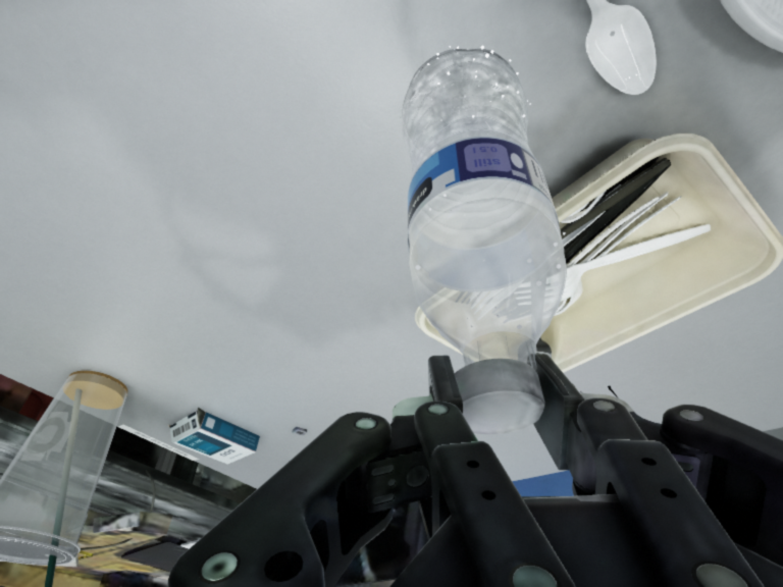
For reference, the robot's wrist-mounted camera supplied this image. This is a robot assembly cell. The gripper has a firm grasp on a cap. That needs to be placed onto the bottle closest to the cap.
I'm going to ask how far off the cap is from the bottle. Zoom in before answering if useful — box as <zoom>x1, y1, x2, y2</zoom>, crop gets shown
<zoom>430, 310, 600, 480</zoom>
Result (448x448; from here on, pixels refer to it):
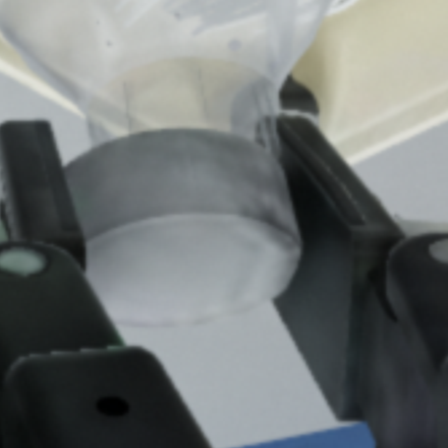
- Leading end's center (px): x=162, y=189
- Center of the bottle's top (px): x=190, y=173
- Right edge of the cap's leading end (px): x=283, y=173
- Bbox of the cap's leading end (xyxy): [44, 123, 283, 247]
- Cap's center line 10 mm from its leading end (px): x=175, y=262
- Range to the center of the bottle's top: 16.5 cm
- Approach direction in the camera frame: [0.02, -0.74, 0.67]
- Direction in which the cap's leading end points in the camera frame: [-0.02, -0.75, 0.66]
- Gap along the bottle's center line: 1.7 mm
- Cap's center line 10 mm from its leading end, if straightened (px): x=172, y=261
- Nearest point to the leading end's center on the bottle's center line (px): x=192, y=185
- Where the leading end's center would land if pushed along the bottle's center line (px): x=161, y=177
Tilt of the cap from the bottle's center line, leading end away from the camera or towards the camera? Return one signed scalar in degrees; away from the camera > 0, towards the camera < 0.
-1
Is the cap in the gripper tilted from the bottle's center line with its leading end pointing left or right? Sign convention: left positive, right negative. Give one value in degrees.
2
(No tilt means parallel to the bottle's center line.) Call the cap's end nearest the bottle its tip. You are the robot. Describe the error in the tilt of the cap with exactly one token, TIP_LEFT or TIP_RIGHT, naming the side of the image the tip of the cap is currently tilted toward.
TIP_LEFT
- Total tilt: 2°
